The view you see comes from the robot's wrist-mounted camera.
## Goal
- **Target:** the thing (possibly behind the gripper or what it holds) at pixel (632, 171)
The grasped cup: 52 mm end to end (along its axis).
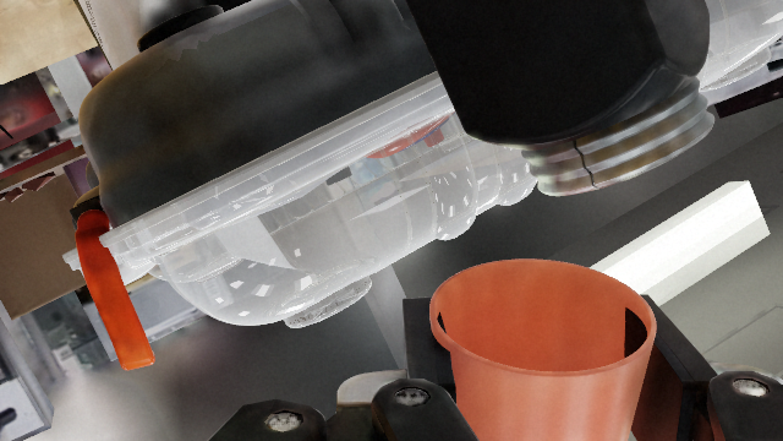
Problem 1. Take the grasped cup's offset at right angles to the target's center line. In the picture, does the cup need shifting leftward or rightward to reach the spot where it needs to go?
It needs shifting rightward.
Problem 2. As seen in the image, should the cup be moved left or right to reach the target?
Right
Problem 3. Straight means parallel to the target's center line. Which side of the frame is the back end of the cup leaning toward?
Left
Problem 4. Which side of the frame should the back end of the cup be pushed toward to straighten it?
Right
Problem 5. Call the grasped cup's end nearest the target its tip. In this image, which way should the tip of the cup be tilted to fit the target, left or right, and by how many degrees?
Left, 25.2 degrees
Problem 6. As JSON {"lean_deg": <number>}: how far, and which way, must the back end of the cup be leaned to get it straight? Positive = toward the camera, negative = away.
{"lean_deg": 13.0}
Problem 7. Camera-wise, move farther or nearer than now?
Nearer
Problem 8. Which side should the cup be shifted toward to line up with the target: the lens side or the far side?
the lens side
